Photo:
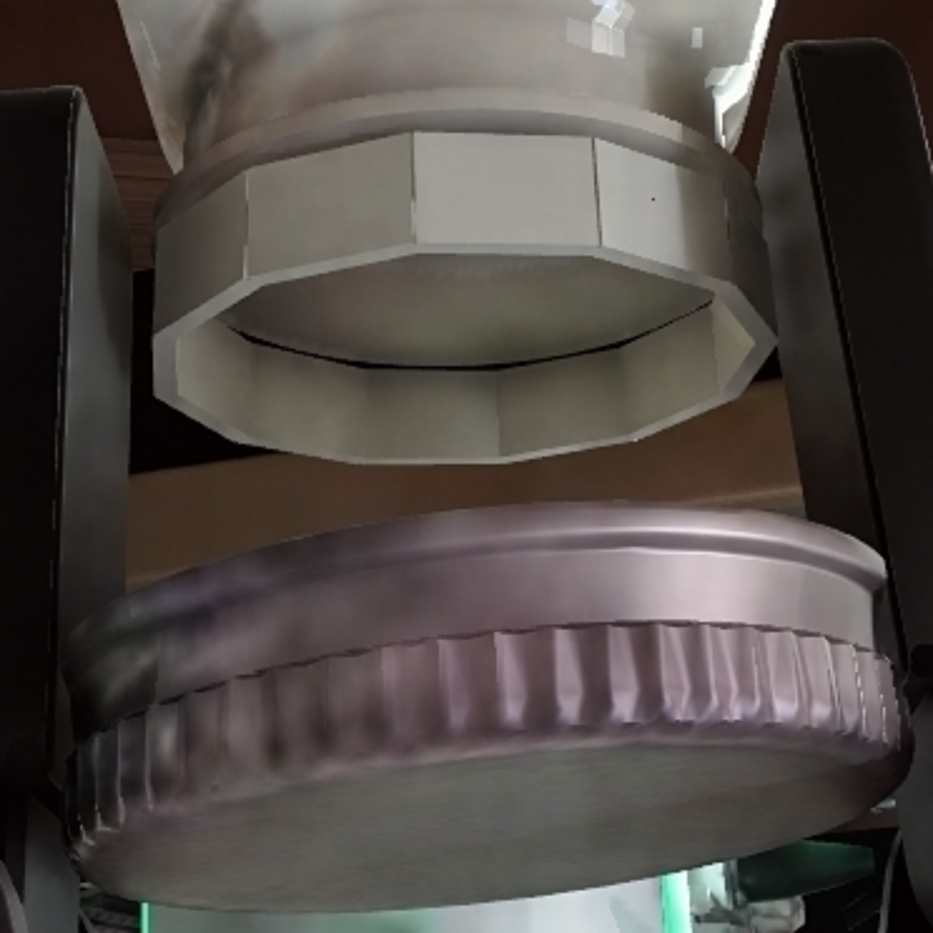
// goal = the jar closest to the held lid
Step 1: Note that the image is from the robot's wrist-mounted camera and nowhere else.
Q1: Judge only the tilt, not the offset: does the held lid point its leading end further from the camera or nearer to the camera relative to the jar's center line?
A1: Further
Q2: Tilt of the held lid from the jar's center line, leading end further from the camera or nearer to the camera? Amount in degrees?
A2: 2° further
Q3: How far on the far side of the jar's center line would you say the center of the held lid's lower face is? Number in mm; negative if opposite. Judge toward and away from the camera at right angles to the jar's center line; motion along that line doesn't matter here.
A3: -9
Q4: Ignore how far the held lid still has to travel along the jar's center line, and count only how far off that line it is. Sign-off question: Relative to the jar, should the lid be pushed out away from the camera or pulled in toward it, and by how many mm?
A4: Out away from the camera, 9 mm
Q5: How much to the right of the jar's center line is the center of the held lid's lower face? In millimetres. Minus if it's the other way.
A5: 0
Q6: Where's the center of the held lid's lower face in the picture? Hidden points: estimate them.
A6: x=480, y=638
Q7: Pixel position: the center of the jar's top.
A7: x=465, y=368
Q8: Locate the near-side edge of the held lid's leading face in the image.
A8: x=475, y=501
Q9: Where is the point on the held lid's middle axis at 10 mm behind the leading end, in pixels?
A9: x=499, y=835
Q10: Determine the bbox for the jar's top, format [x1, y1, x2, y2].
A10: [150, 241, 772, 465]
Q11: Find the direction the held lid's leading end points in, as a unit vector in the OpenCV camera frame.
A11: [-0.12, -0.86, 0.49]
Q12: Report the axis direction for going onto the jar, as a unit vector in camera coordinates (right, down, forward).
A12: [-0.06, -0.88, 0.47]
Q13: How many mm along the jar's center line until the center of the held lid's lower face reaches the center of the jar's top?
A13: 19 mm
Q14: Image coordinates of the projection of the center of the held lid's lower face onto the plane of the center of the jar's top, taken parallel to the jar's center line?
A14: x=468, y=313
